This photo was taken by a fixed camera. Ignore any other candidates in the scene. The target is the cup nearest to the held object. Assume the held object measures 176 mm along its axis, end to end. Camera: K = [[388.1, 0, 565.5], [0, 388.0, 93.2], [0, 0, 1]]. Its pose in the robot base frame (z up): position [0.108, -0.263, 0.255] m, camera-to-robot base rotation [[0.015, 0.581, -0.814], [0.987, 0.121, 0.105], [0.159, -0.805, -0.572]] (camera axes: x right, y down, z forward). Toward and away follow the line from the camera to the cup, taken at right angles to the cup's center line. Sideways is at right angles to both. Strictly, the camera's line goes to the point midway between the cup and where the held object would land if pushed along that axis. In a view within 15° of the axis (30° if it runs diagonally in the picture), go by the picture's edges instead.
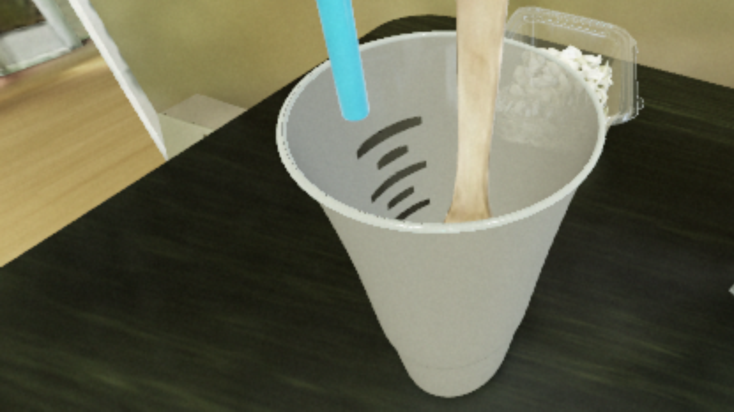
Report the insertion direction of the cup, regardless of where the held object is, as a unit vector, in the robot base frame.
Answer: [0.00, 0.00, -1.00]
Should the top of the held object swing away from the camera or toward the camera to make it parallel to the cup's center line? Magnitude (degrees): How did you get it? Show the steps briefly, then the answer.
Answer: If it were straight, the held object would be seen about 52° from end-on
It's seen about 51° from end-on
Its top leans 52 - 51 = 1° toward the camera, so its bottom points away from the camera
Answer: Away, 1 degree
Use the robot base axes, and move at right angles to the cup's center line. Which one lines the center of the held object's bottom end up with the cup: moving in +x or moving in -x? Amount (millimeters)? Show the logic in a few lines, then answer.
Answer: Move right ≈ 29.1 mm, along [-0.34, 0.94, 0.00]
Move away from the camera ≈ 4.8 mm, along [-0.94, -0.34, 0.00]
x: 29.1 × -0.34 + 4.8 × -0.94 = -14.4 mm
Answer: -x, 14.4 mm
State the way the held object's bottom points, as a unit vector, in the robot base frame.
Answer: [-0.02, -0.01, -1.00]
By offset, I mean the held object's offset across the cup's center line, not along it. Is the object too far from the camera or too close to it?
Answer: Too close to the camera, by 4.8 mm.
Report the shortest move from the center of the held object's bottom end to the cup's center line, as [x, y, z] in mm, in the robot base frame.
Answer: [-14.4, 25.8, 0.0]
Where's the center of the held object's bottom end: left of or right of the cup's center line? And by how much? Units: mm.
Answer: Left, 29.1 mm
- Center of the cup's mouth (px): (457, 100)
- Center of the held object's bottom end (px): (356, 114)
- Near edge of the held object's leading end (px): (355, 122)
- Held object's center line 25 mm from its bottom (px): (341, 38)
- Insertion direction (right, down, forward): [-0.16, 0.80, 0.57]
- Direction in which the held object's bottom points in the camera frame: [-0.17, 0.79, 0.58]
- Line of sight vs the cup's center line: 53 degrees
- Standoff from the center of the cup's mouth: 1.8 mm
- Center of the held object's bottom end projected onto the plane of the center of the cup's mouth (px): (357, 119)
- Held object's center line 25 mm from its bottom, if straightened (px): (341, 37)
